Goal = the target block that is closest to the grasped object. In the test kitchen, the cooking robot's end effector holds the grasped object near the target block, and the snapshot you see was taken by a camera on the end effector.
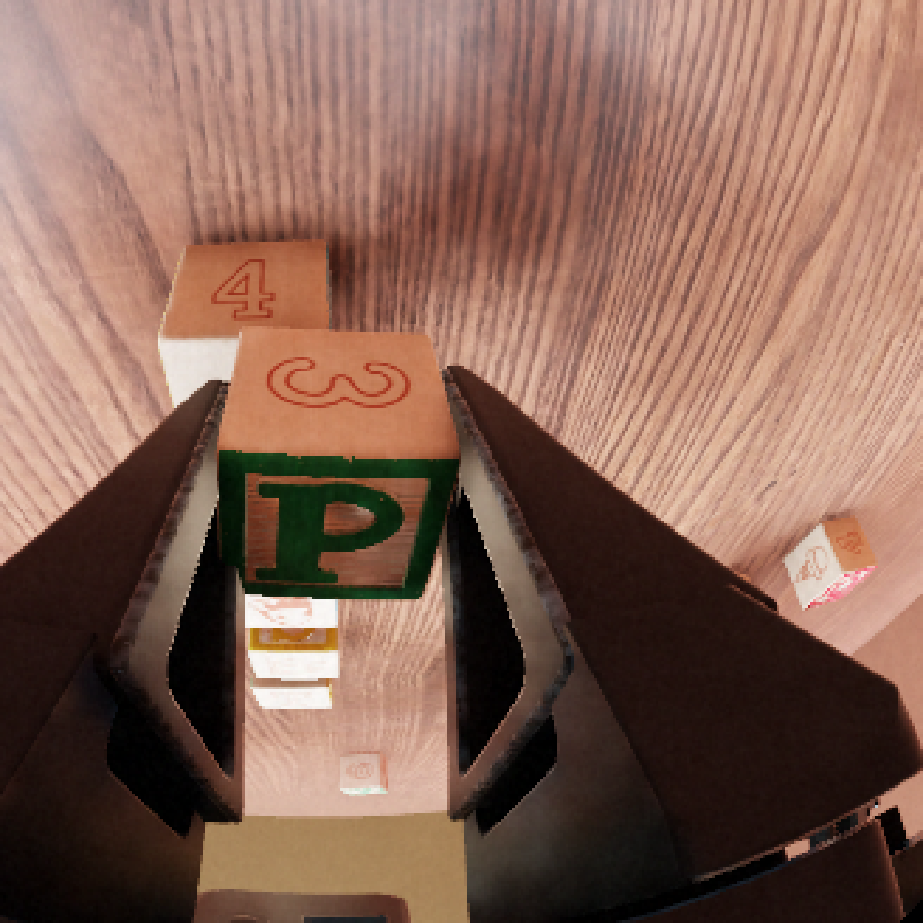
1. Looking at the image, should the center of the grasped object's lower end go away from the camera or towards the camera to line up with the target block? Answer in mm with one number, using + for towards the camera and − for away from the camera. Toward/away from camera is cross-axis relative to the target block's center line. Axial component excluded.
-7.2
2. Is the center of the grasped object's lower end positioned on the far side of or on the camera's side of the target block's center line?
camera's side
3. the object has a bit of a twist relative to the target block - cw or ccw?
cw
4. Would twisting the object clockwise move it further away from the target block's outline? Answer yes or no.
Yes
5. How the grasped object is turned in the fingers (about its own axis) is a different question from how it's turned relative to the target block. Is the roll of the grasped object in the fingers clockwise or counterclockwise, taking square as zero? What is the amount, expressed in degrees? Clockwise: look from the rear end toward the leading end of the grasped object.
6° clockwise
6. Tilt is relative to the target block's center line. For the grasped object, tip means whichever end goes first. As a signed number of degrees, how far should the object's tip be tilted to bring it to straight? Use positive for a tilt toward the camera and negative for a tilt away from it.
+11°
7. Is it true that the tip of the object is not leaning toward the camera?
Yes
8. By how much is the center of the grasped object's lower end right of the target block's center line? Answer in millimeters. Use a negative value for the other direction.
13.8
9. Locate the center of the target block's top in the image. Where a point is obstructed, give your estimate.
x=250, y=400
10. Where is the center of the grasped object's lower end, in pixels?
x=329, y=403
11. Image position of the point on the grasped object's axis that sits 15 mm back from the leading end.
x=330, y=464
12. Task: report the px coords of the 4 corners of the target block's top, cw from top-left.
x=154, y=341, x=331, y=337, x=334, y=449, x=182, y=450
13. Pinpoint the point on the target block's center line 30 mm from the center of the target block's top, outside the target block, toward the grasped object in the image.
x=235, y=543
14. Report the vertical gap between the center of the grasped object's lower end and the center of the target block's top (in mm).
6.7
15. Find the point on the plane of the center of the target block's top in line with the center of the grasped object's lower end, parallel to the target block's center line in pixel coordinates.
x=329, y=375
